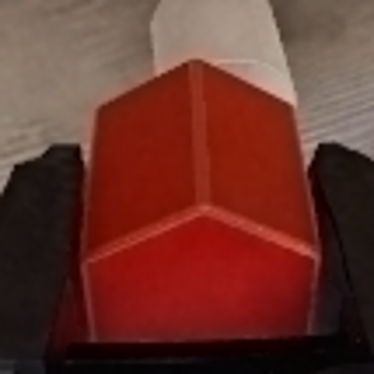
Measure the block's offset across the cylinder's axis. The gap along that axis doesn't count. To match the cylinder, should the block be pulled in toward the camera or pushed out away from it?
Pushed out

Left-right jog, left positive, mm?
-8.2 mm

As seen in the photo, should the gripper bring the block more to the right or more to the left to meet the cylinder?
It should bring it more to the right.

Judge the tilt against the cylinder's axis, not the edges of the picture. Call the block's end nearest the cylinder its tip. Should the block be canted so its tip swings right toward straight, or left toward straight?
Left

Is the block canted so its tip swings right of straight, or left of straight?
Right

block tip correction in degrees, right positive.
-4

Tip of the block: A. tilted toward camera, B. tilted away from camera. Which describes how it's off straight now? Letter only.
B

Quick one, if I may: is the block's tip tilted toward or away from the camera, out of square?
Away
